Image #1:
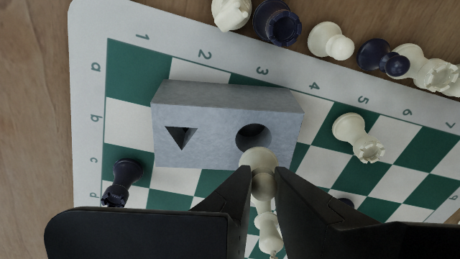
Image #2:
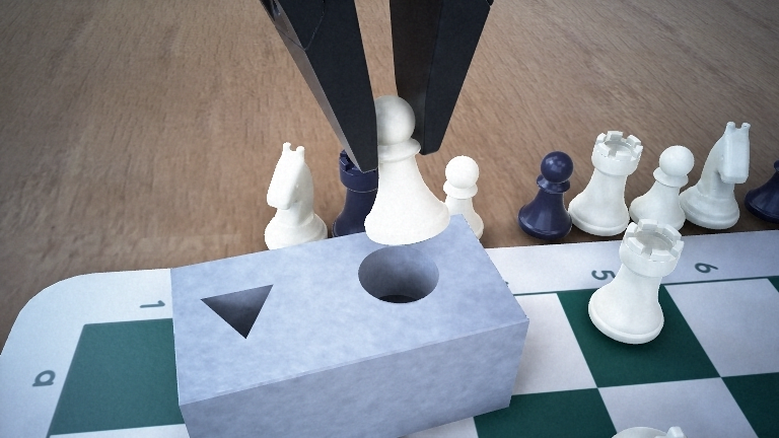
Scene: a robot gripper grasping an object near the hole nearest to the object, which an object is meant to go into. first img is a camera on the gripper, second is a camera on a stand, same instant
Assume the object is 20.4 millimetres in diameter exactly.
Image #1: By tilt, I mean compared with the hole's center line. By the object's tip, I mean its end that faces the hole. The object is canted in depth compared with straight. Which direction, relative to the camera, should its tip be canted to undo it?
Toward the camera

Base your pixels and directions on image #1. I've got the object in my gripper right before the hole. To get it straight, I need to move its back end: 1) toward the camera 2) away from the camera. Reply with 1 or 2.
2

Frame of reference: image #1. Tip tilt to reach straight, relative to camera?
19° toward the camera.

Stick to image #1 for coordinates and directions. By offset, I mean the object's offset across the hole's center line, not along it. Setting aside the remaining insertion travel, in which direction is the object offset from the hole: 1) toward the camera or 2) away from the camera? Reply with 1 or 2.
2

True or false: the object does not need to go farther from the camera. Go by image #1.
True
